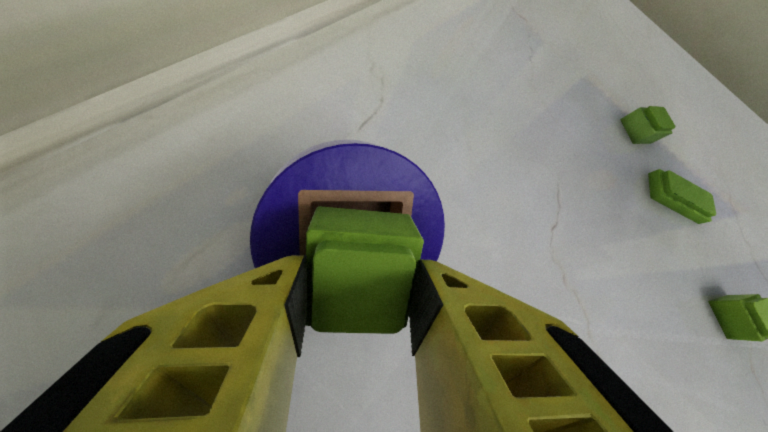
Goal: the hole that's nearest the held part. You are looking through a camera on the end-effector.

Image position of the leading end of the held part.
x=360, y=251
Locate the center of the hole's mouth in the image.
x=356, y=244
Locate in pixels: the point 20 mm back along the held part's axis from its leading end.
x=361, y=286
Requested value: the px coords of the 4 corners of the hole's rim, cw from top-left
x=310, y=201, x=403, y=201, x=395, y=279, x=311, y=286
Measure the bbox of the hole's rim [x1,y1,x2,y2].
[310, 201, 403, 286]
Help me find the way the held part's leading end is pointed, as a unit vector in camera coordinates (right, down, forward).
[-0.10, -0.36, 0.93]
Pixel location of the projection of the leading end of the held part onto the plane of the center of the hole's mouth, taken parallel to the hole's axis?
x=357, y=244
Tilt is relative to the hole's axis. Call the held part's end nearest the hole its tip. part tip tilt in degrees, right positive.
9
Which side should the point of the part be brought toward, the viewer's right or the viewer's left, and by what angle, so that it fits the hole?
The viewer's left, 9°
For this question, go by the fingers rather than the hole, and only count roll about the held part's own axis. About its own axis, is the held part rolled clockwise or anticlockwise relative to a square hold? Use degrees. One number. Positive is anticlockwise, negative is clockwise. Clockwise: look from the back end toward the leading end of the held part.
-1
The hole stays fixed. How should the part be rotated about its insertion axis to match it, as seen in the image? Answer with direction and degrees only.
counterclockwise 3 degrees
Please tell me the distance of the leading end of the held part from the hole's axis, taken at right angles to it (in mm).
0 mm
